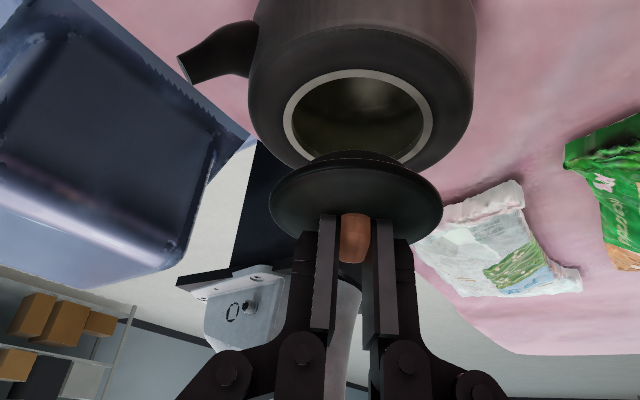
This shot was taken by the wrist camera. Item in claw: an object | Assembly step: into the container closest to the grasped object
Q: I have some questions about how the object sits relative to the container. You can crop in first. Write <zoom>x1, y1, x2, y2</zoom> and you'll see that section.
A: <zoom>210, 20, 480, 290</zoom>
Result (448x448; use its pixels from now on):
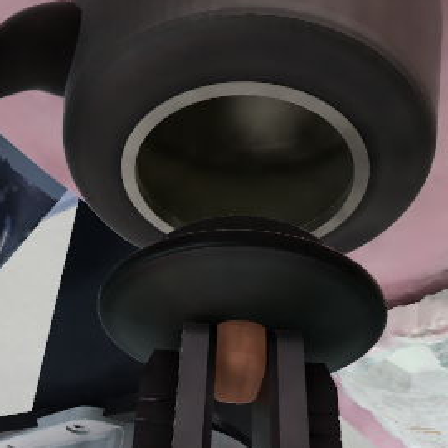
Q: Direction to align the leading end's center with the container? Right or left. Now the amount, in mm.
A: 0.6 mm left
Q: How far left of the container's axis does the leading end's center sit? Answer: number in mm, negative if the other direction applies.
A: -0.6
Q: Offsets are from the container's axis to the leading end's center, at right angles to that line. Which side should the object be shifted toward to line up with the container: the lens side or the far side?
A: the lens side
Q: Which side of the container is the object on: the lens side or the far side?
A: the far side
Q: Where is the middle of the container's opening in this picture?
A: [242, 182]
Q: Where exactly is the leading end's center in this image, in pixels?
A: [240, 275]
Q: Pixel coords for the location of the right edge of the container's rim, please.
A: [354, 185]
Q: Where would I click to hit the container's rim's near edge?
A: [246, 94]
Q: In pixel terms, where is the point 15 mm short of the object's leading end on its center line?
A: [238, 334]
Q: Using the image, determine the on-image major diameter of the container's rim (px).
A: 220
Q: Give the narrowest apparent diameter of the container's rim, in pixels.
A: 152
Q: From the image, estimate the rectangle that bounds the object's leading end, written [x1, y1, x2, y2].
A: [146, 214, 337, 322]
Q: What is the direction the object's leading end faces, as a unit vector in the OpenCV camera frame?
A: [0.08, -0.85, 0.53]
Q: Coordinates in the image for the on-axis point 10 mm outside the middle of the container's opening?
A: [241, 214]
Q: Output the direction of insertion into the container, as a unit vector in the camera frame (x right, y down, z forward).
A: [0.09, -0.85, 0.53]
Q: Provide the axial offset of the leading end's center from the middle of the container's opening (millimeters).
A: 24.9
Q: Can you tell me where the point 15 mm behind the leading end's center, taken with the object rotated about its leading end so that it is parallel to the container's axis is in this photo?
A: [238, 334]
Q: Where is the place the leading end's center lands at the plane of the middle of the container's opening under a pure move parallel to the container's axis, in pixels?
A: [244, 190]
